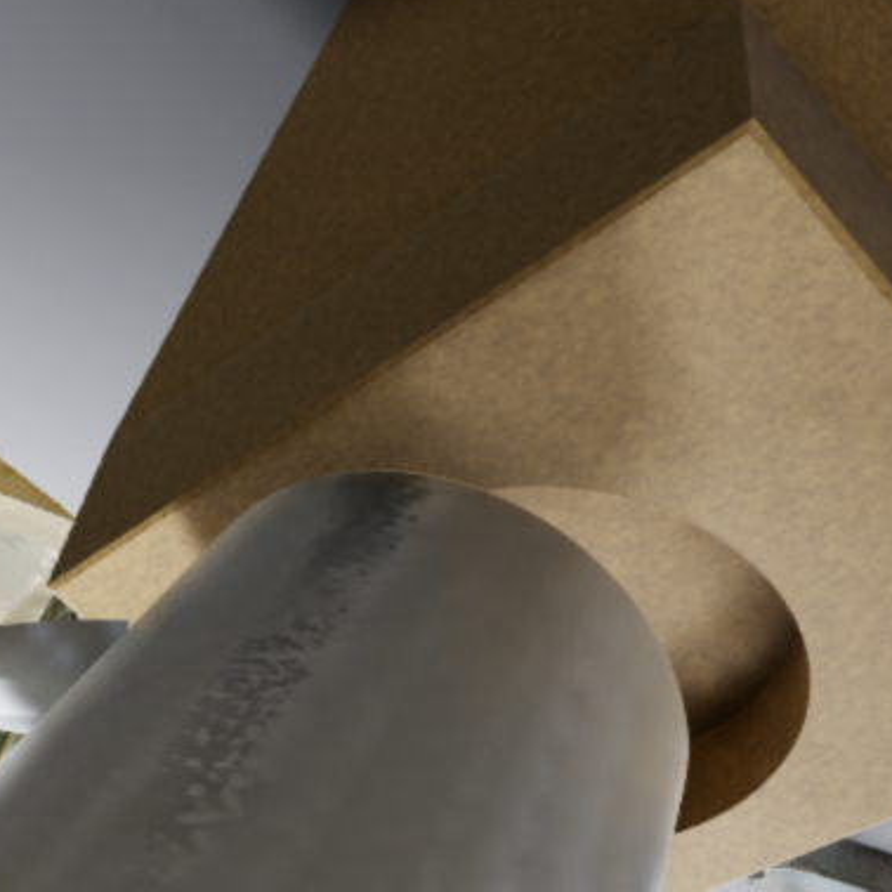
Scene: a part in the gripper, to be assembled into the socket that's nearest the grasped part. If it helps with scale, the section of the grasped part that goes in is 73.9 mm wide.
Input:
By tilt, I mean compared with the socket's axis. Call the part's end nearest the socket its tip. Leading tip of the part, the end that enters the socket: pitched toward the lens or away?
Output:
Away
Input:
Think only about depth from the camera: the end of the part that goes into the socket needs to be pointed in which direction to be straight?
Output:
Toward the camera
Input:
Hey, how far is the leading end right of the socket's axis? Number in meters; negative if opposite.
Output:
-0.0171
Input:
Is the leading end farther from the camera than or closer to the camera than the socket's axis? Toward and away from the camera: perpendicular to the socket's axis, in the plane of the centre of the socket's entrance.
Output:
Closer
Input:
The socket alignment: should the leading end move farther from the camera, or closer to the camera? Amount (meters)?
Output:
Farther, 0.0138 m
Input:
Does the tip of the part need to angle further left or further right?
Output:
Further left
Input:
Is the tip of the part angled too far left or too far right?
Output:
Too far right
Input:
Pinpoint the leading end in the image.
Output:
[430, 689]
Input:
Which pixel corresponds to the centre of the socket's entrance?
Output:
[551, 681]
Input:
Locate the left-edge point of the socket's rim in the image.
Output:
[307, 650]
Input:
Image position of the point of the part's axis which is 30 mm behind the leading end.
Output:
[352, 830]
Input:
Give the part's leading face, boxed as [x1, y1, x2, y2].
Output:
[201, 466, 688, 891]
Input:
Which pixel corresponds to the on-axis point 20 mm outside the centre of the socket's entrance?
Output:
[544, 782]
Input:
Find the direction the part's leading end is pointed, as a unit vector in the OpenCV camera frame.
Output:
[0.40, -0.44, 0.81]
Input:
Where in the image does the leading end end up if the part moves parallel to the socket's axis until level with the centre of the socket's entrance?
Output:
[443, 600]
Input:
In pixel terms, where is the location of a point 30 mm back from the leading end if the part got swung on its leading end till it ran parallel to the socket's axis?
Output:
[404, 861]
